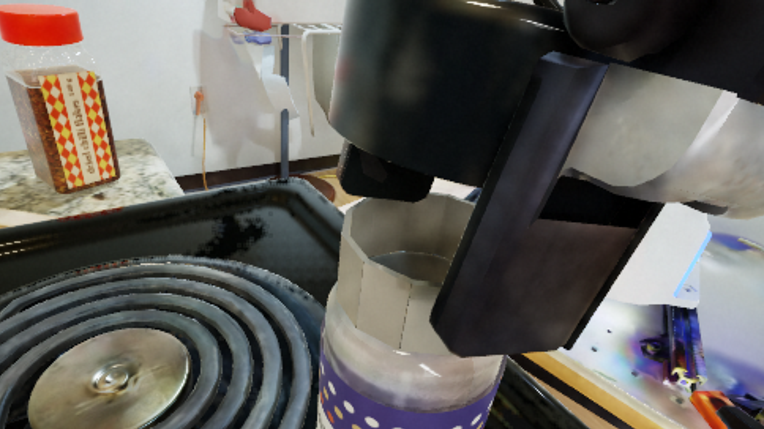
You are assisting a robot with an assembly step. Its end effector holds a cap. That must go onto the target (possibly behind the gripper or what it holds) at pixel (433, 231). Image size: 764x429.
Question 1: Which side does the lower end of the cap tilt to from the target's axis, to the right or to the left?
left

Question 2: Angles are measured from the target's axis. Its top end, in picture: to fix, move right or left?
left

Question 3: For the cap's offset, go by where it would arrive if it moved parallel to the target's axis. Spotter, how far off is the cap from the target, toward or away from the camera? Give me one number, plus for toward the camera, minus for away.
+10.3 mm

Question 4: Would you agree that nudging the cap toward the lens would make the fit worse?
Yes

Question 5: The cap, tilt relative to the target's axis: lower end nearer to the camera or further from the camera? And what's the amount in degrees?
nearer, 3°
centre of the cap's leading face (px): (459, 144)
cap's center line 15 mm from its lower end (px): (488, 50)
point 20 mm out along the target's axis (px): (451, 142)
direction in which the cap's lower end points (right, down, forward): [-0.19, 0.86, 0.47]
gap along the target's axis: 23.4 mm
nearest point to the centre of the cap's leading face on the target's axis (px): (454, 124)
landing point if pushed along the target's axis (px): (435, 259)
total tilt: 6°
